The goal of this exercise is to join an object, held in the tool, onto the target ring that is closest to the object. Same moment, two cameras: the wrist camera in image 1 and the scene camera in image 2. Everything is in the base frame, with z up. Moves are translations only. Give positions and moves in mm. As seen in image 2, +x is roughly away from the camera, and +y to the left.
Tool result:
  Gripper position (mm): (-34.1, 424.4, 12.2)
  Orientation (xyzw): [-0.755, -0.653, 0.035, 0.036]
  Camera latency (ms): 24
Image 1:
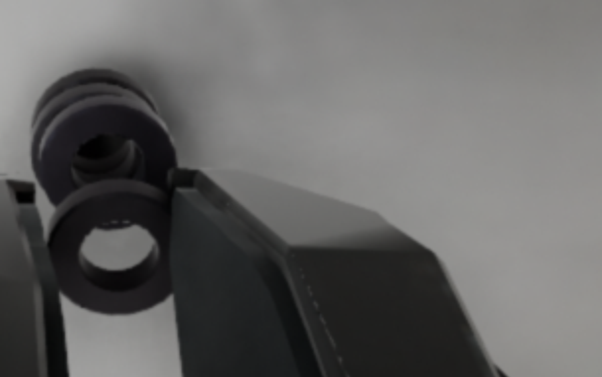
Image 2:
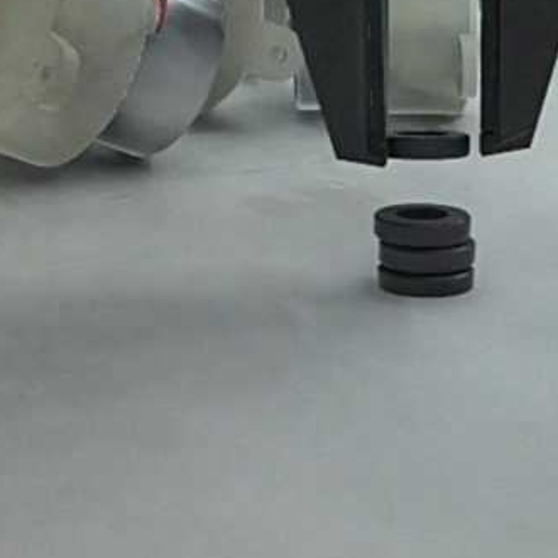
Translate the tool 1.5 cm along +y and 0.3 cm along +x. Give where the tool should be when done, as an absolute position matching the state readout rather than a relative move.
(-31.1, 439.4, 12.2)
